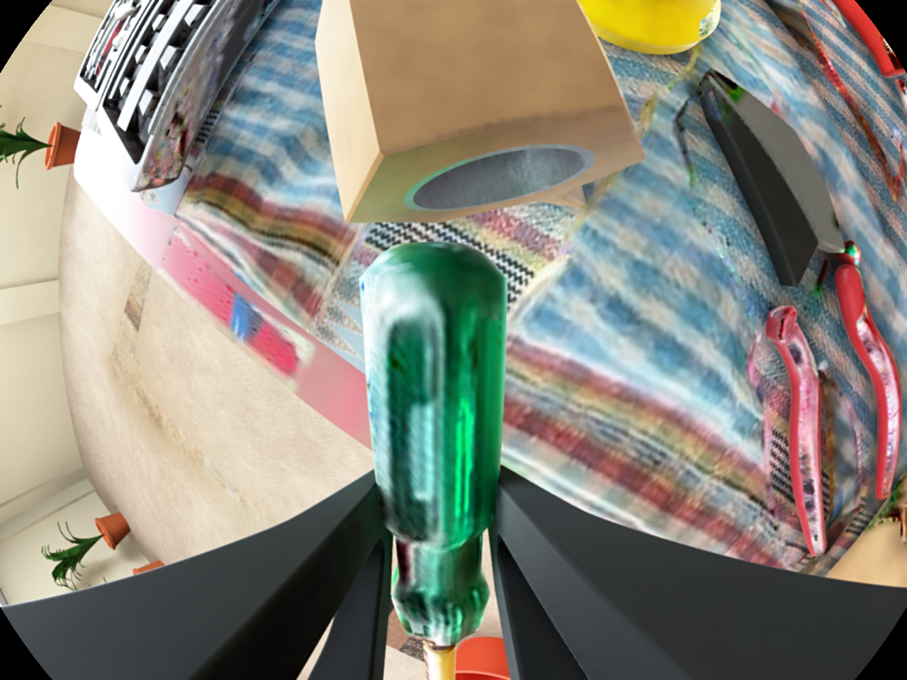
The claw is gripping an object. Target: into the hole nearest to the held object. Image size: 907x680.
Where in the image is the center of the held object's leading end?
(432, 247)
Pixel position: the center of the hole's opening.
(499, 182)
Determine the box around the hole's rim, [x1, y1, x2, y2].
[413, 148, 585, 208]
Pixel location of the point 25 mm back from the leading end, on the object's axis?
(433, 398)
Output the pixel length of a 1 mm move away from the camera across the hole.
1.7
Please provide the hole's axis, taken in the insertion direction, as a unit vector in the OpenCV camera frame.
[-0.23, -0.96, -0.14]
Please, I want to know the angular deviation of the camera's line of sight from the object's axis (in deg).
82
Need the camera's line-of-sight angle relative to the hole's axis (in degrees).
75
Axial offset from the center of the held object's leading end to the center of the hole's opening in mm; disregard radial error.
7.2 mm
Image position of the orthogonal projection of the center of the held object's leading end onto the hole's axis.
(511, 226)
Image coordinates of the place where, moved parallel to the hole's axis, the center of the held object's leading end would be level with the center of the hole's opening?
(422, 205)
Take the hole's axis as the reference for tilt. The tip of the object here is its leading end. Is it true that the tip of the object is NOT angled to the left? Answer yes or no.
yes
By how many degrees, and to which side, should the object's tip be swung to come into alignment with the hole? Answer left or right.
13 degrees, left
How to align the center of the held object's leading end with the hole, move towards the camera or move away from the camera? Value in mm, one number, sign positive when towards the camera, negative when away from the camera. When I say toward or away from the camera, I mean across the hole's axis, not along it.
3.0
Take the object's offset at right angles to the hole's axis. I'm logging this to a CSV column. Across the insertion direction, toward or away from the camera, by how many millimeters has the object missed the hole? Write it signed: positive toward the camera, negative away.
-3.0
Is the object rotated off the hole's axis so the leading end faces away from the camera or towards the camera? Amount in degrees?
2° away
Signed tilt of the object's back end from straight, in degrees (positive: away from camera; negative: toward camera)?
-2°
